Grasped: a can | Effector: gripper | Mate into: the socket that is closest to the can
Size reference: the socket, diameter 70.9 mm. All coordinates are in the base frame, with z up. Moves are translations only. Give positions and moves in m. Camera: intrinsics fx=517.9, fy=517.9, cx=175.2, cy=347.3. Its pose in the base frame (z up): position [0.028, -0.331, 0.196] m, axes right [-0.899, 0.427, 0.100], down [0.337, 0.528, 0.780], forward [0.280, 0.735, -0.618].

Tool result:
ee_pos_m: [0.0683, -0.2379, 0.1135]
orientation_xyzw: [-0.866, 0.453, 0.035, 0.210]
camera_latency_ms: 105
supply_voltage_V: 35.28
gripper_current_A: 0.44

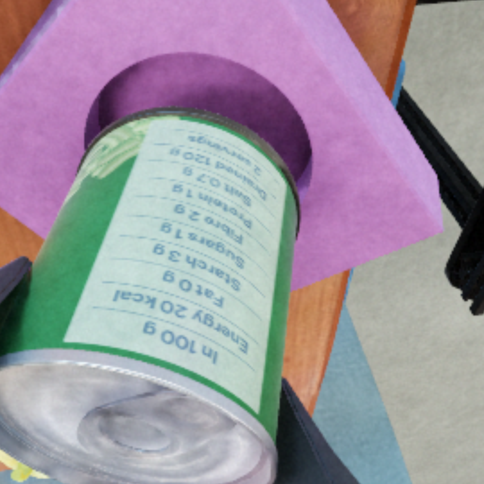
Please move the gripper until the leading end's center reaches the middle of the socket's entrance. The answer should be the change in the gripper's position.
[-0.0068, -0.0045, -0.0126]
